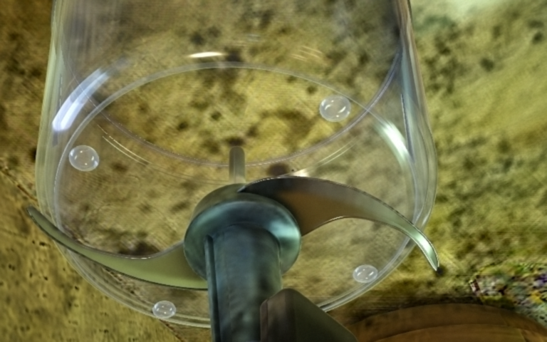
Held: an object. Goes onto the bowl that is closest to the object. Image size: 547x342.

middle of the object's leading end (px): (241, 223)
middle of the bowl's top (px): (240, 221)
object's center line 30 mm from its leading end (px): (245, 304)
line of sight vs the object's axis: 37 deg
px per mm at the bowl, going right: 3.7
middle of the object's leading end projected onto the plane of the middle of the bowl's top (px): (241, 205)
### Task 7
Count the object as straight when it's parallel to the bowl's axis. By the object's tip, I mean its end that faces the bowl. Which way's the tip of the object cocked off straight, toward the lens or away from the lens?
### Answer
Away
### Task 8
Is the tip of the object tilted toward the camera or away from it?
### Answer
away
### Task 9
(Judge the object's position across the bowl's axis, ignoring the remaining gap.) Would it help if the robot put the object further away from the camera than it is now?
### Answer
Yes
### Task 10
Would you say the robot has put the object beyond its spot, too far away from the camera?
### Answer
No
